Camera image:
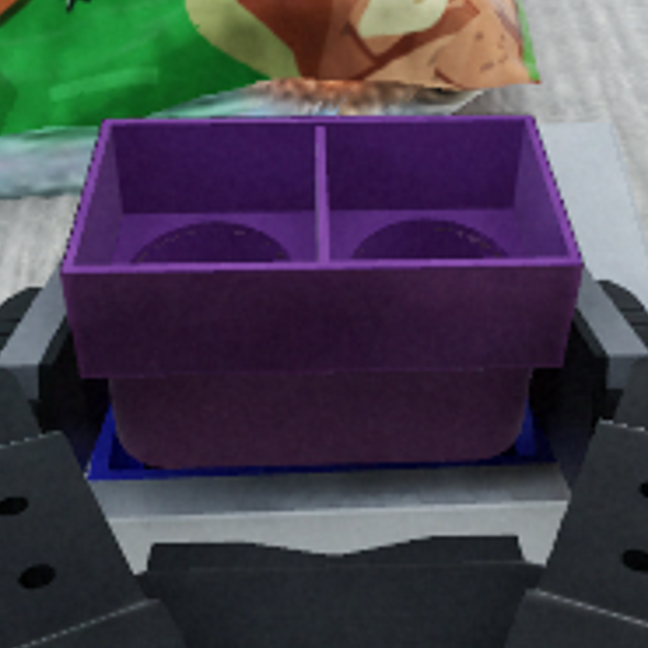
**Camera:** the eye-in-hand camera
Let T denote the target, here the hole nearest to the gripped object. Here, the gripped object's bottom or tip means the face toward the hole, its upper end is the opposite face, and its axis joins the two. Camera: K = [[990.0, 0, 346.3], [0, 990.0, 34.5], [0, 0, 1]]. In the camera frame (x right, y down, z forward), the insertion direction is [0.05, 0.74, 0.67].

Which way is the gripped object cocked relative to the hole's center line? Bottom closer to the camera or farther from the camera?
Closer
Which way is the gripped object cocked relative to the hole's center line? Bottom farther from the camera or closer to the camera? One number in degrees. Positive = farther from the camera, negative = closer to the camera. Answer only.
-10
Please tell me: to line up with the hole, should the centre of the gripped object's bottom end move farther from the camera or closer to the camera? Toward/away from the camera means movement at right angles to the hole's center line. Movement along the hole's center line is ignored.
Farther
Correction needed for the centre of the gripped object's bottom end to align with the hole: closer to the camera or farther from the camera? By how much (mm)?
Farther, 6.5 mm
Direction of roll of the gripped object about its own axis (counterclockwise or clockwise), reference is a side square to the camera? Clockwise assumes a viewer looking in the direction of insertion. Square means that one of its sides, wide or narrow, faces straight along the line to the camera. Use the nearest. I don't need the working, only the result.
Counterclockwise
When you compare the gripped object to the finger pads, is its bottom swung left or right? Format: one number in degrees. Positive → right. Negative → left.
0
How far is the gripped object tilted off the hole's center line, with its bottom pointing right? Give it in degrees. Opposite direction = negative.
-5
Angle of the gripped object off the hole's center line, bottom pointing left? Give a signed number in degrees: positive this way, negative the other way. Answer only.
5
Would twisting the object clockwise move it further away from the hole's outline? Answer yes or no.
No
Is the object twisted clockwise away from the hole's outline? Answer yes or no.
No
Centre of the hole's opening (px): (321,362)
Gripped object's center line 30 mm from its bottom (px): (321,236)
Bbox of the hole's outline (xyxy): [107, 268, 537, 471]
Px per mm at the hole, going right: 6.2
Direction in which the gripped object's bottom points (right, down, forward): [-0.02, 0.86, 0.52]
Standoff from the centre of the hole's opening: 5.3 mm
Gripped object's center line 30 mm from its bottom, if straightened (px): (305,269)
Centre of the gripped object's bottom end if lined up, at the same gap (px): (319,345)
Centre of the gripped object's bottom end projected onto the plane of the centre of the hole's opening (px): (322,400)
